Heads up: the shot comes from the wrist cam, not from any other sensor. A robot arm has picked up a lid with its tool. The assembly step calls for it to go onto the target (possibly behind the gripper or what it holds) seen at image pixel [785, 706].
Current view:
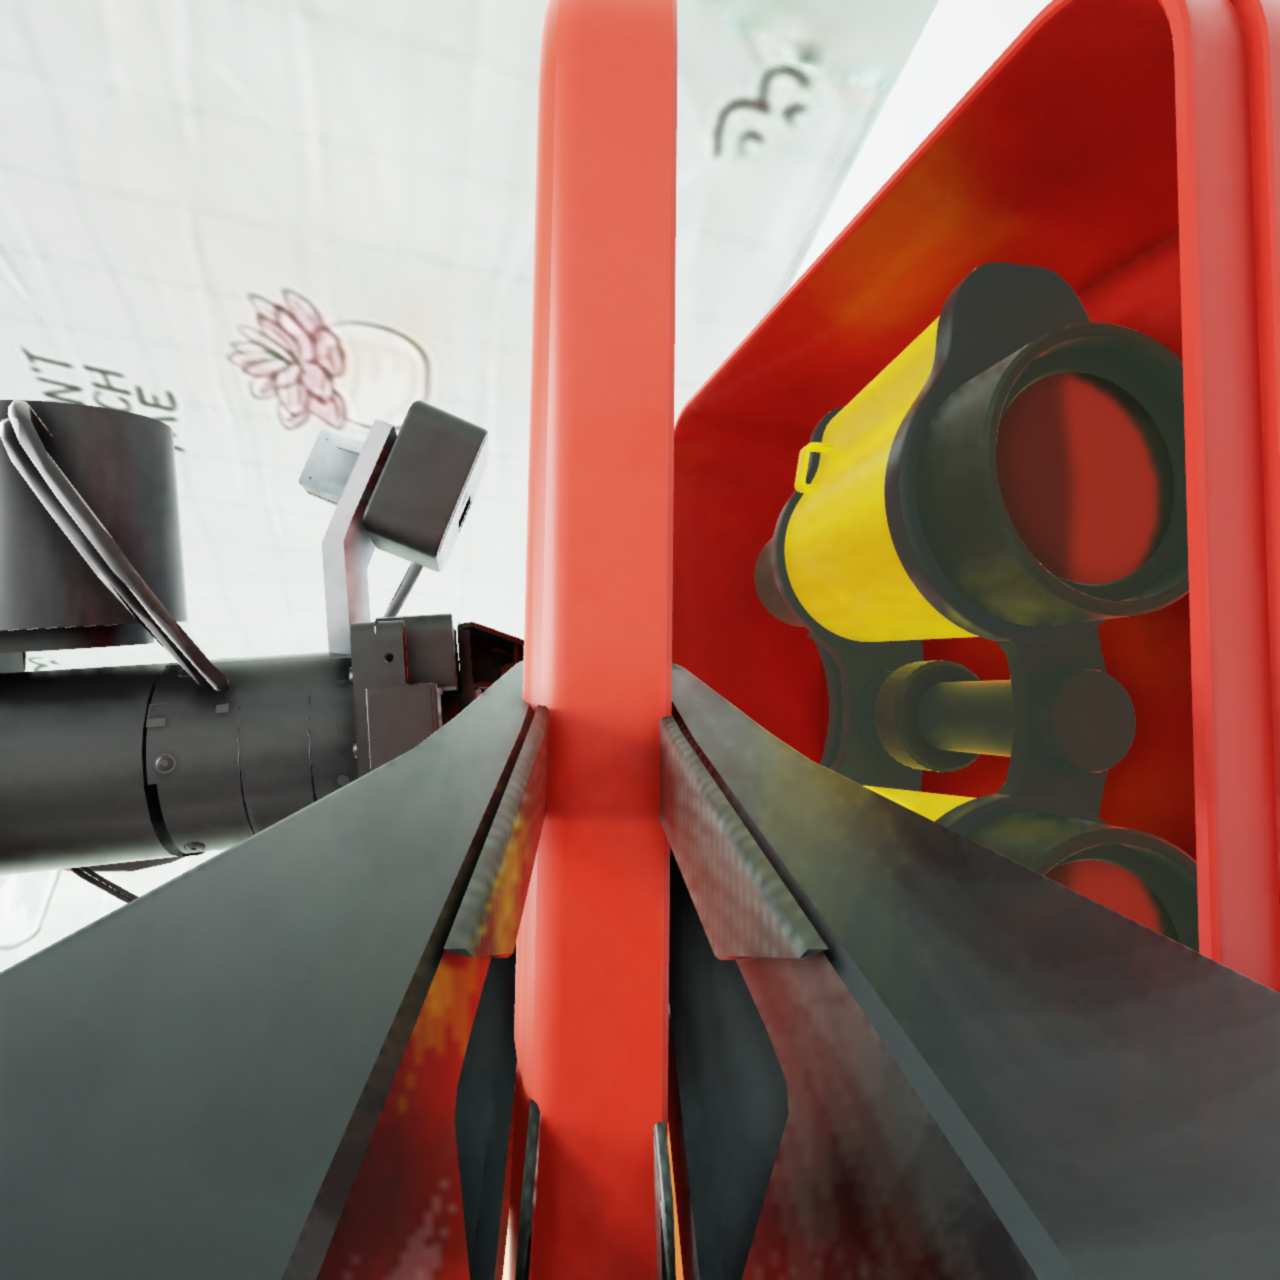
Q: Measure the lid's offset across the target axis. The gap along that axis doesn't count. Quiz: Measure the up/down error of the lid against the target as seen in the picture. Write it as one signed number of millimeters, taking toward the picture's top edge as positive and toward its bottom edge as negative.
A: -9 mm

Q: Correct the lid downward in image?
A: No

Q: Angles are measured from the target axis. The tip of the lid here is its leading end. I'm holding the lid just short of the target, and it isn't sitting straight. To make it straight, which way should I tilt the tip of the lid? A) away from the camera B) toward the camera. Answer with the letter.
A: A

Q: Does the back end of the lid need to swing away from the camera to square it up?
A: No

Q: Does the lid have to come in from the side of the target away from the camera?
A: Yes

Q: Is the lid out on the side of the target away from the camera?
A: Yes

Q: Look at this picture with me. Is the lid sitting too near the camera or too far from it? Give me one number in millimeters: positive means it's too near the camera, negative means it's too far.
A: -8 mm
